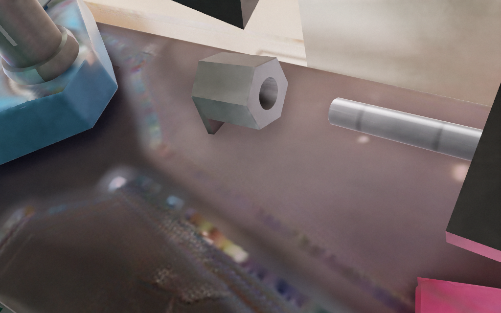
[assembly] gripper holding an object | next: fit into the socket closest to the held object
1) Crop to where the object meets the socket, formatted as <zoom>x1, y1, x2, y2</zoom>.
<zoom>190, 0, 420, 230</zoom>
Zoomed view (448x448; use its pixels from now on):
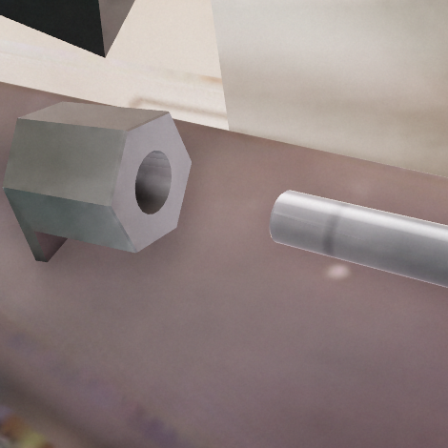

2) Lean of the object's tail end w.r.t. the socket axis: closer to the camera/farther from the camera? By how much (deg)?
Farther, 2.1°

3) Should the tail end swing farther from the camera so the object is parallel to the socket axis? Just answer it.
No

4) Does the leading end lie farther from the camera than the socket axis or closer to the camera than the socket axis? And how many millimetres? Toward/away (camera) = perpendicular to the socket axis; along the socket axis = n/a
Farther, 3.5 mm

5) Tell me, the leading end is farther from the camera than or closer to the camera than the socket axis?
Farther

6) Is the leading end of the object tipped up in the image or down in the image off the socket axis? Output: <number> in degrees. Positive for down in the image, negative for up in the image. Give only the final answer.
-4.1

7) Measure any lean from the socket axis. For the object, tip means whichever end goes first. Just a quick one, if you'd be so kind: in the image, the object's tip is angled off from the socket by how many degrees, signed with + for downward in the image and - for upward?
-4.1°

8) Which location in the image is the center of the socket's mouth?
(153, 182)

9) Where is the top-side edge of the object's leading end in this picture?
(286, 189)

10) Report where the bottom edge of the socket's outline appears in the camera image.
(148, 214)

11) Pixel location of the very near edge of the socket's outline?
(135, 179)

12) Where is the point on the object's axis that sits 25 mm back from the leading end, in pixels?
(399, 244)

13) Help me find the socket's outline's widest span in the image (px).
64 px

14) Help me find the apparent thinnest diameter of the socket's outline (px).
35 px

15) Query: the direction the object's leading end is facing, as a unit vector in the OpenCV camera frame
[-0.80, -0.28, 0.52]

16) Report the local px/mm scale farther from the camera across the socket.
2.5

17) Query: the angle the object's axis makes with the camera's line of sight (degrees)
67.6°

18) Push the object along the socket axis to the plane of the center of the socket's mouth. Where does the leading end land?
(160, 195)

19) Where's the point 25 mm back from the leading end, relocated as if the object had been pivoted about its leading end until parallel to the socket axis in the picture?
(400, 235)
